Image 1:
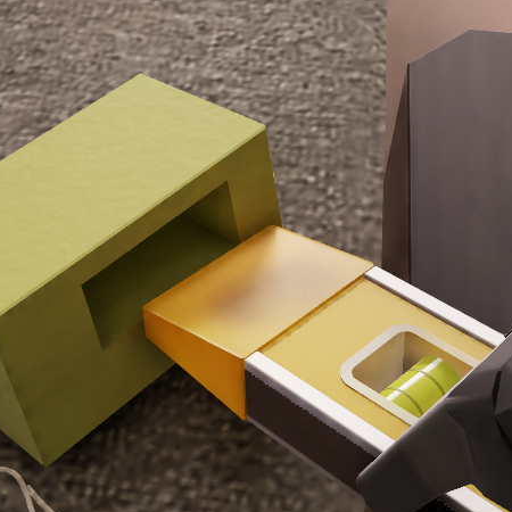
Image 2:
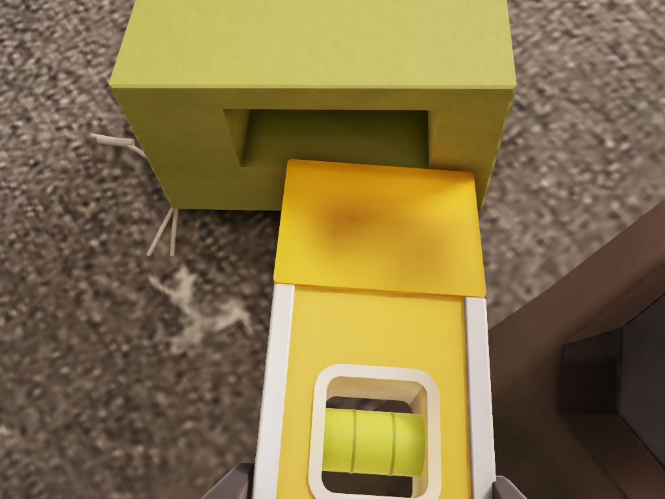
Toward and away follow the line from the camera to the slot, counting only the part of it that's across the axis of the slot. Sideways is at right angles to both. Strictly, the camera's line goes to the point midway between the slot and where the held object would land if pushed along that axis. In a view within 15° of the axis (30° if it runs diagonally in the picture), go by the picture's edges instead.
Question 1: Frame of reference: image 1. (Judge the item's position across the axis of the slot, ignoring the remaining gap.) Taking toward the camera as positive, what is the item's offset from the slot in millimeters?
-14.2 mm
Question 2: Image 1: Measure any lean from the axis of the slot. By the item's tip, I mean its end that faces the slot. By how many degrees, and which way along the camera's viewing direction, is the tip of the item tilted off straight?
2.9° toward the camera
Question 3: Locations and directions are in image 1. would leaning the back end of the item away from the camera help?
no
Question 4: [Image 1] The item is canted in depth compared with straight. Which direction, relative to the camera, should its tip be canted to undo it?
Away from the camera
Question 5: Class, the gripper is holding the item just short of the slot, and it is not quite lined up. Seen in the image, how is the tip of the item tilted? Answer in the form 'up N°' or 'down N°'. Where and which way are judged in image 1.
up 2.0°
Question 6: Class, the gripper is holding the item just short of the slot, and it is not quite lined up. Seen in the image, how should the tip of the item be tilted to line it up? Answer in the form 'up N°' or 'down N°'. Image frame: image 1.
down 2.0°
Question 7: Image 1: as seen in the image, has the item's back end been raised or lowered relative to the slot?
it's been lowered.
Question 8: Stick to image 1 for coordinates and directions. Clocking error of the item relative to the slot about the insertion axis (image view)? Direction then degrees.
CW 6.2 deg
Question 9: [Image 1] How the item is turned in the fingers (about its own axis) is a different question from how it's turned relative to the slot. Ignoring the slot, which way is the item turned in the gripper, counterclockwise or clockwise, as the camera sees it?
It's turned clockwise in the gripper.
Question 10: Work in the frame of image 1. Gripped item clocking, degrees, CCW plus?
-5.4°
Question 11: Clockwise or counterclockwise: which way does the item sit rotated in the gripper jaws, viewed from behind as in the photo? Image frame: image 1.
Clockwise
